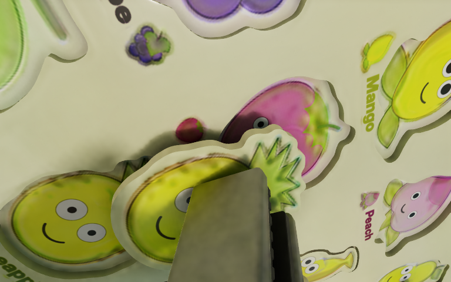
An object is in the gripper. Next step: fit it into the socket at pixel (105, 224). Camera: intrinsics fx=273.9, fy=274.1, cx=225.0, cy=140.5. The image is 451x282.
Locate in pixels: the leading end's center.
(215, 199)

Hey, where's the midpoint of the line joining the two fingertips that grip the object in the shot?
(245, 213)

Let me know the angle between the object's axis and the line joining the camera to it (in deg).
44

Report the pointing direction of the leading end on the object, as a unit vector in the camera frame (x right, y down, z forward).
[-0.28, -0.49, 0.83]

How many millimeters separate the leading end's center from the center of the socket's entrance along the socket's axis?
11.3 mm

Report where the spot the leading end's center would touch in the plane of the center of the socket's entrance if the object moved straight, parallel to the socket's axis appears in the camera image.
(208, 178)

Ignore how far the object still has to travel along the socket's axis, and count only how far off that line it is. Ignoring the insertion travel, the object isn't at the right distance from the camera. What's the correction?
Move it farther from the camera.

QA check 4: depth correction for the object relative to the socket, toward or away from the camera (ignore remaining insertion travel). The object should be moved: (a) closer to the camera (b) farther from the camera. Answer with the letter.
b

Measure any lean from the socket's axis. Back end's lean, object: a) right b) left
a

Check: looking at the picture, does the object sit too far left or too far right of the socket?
Too far right

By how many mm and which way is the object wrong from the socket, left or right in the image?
36.5 mm right

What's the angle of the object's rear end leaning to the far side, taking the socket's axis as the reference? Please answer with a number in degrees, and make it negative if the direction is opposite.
0
